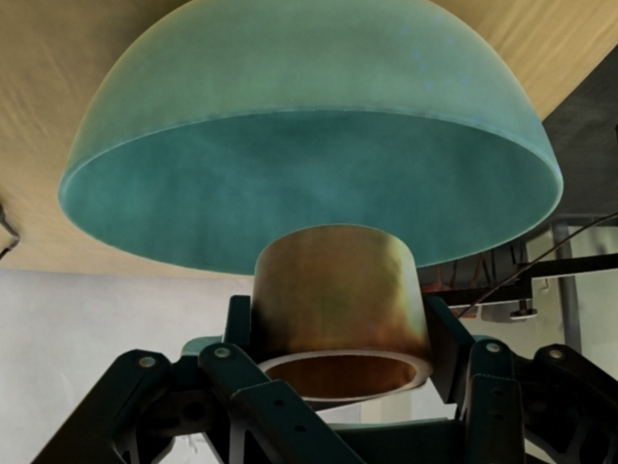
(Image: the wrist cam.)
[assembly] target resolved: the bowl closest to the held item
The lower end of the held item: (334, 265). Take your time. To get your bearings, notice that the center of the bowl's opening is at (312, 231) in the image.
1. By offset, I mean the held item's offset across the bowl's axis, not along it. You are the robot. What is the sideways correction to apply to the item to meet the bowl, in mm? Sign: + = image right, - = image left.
-8 mm
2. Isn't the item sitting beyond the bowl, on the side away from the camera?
Yes
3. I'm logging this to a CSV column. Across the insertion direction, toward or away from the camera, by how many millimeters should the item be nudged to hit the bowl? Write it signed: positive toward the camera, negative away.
15
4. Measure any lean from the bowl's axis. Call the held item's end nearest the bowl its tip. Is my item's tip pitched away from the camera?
Yes.
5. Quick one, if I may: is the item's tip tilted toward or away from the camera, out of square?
Away
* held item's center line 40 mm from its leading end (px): (337, 368)
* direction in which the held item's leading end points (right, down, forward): [0.06, -0.80, 0.60]
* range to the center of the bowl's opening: 16.8 cm
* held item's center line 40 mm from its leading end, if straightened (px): (335, 373)
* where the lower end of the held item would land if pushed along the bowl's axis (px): (333, 241)
